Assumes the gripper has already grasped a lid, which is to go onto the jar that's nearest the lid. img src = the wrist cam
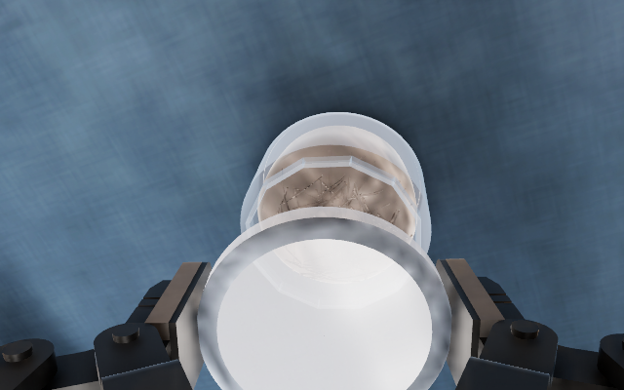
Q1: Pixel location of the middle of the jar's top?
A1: (332, 240)

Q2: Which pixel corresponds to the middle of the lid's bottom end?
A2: (324, 319)

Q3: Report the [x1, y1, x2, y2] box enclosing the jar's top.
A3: [245, 161, 421, 309]

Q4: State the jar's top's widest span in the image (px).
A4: 179 px

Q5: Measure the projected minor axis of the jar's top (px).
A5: 148 px

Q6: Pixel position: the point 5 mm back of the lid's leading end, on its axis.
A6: (324, 331)

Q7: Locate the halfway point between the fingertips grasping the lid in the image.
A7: (323, 296)

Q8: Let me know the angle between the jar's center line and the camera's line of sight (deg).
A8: 34°

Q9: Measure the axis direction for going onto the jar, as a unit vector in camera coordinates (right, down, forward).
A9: [0.11, -0.48, 0.87]

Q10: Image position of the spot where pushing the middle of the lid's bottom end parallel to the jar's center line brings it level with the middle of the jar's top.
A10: (334, 239)

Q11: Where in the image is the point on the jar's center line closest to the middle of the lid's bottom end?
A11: (321, 321)

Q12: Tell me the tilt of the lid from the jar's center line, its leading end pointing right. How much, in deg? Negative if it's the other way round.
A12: -4

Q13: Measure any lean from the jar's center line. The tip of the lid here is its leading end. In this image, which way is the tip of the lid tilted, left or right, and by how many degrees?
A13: Left, 4 degrees

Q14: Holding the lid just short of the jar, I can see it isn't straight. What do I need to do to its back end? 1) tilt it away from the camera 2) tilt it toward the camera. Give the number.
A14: 1

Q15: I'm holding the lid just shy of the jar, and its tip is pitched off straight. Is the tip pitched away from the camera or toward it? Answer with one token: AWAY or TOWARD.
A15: AWAY
